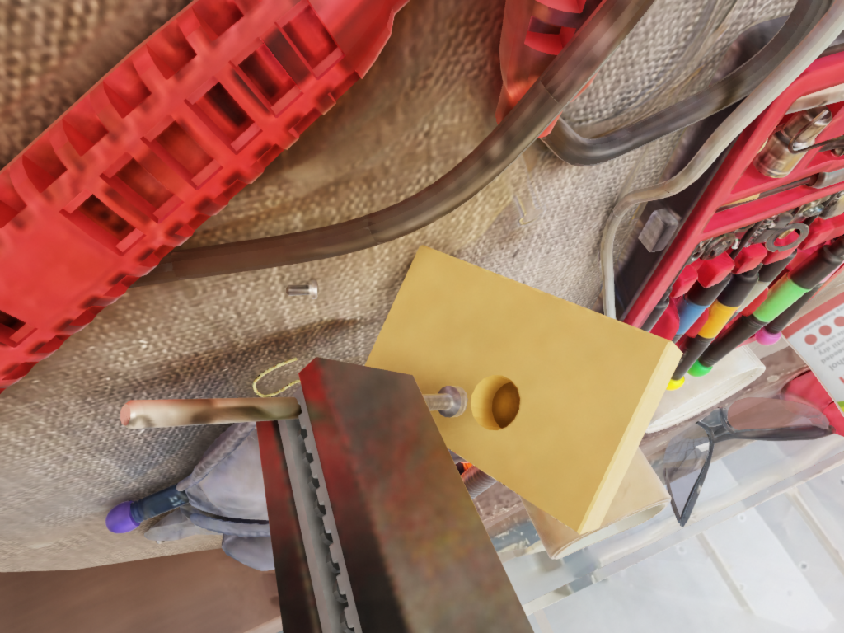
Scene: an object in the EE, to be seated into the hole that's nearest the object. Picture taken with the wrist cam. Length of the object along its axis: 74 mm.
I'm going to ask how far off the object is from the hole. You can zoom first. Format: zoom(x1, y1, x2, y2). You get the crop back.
zoom(380, 320, 540, 480)
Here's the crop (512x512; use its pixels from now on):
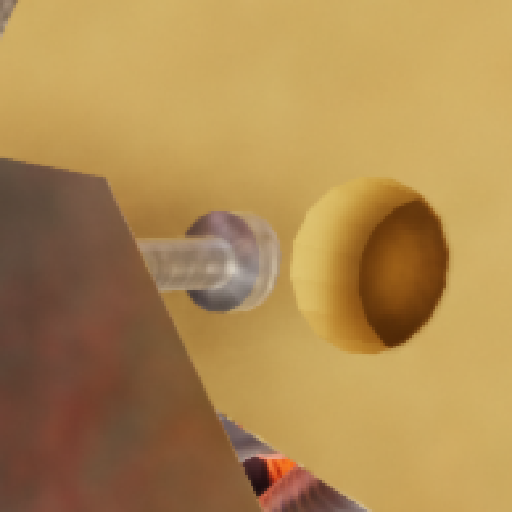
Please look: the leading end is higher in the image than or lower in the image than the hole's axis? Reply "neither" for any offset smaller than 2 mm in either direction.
neither
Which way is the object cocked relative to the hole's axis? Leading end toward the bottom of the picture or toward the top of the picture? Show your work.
Leading end at (248,260)
10 mm back along its center line: (164,264)
If it were straight, that would be at (176,246)
The difference has a component of 19.7 px toward the bottom of the picture
At about 15.02 px/mm, that's 19.7 / 15.02 = 1.3 mm
Its back end leans asin(1.3 / 10) = 7° that way, so its leading end points toward the top of the picture
=> up
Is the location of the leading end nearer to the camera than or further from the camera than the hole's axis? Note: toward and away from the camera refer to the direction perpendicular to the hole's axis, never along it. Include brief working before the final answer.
Leading end at (248,260), hole at (368,264)
Gap along the axis ≈ 6.2 mm
Pushed straight in, it lands at (288,268)
Its miss has a component of 78.2 px further from the camera
Scale that way ≈ 12.23 px/mm
Offset = 78.2 / 12.23 = 6.4 mm
=> further
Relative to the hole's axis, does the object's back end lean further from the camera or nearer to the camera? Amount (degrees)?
further, 4°
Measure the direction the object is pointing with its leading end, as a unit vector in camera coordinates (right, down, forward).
[0.62, 0.10, 0.78]
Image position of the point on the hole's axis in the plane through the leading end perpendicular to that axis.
(330,256)
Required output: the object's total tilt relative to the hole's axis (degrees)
9°
